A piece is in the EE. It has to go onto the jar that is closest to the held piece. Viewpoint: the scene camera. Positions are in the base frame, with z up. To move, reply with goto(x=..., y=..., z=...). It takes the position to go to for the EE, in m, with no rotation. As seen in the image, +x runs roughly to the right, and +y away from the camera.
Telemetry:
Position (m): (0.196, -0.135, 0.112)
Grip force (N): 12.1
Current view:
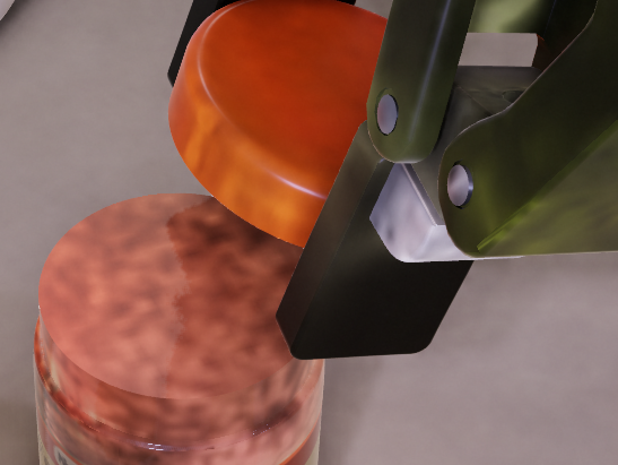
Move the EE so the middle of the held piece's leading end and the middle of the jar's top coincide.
goto(x=0.177, y=-0.142, z=0.090)
